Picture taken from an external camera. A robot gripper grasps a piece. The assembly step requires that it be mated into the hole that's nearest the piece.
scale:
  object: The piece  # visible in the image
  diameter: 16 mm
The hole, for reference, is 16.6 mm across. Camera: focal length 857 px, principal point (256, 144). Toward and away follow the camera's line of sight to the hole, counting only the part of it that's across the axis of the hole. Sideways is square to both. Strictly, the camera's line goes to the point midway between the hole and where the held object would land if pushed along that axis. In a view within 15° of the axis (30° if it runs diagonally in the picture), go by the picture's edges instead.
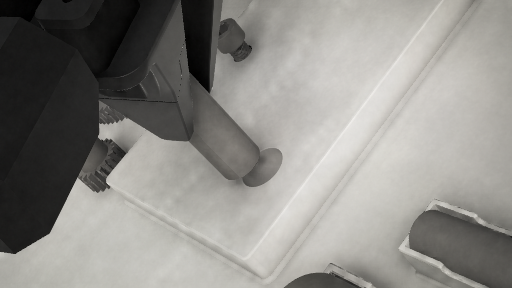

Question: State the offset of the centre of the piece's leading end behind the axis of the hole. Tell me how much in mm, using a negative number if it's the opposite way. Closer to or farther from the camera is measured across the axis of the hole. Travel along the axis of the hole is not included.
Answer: 4.5

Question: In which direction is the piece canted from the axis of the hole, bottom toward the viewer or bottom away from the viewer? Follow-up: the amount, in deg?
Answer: away, 1.6°

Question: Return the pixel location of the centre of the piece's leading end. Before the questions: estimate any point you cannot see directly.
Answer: (241, 162)

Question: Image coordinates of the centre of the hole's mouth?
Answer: (261, 166)

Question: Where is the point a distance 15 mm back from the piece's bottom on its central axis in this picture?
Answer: (216, 136)

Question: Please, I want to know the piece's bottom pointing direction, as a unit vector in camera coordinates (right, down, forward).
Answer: [0.55, 0.60, 0.59]

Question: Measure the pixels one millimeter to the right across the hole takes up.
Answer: 2.9

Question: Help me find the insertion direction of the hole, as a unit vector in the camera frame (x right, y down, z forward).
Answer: [0.56, 0.61, 0.56]

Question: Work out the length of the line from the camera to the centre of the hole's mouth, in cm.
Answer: 29.9 cm

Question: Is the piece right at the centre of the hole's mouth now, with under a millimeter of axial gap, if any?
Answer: no

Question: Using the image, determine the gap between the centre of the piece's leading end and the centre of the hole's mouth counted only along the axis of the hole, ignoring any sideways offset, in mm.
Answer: 4.3 mm

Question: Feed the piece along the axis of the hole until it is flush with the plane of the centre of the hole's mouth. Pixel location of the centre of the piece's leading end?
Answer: (248, 169)
